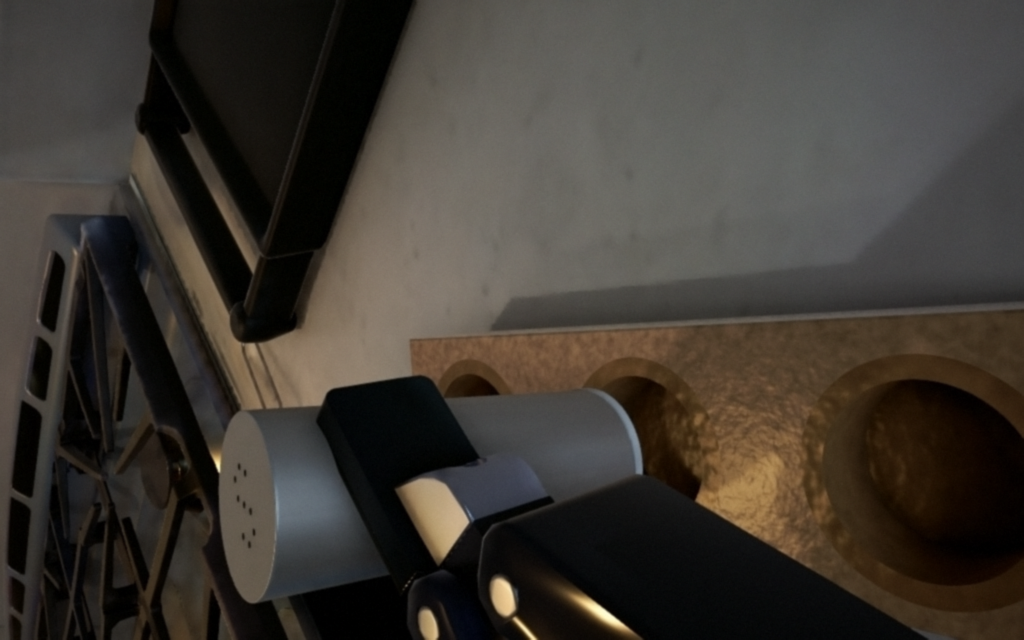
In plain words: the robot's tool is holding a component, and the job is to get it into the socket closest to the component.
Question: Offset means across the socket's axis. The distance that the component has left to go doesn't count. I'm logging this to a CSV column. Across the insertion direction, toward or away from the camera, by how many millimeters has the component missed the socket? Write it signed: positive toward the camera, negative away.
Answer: 4.6
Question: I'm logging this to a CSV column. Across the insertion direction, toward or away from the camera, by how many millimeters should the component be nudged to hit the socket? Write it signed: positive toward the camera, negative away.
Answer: -4.6
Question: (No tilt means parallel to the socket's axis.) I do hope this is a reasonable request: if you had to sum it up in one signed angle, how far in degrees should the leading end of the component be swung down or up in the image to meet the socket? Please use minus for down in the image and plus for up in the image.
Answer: +6°
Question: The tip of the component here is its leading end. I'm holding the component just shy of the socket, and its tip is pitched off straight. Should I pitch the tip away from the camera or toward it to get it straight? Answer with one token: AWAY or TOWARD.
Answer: AWAY
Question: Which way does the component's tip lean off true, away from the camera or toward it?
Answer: Toward
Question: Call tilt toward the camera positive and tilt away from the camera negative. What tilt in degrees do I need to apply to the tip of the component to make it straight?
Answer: -3°
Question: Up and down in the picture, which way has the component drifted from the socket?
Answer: Up
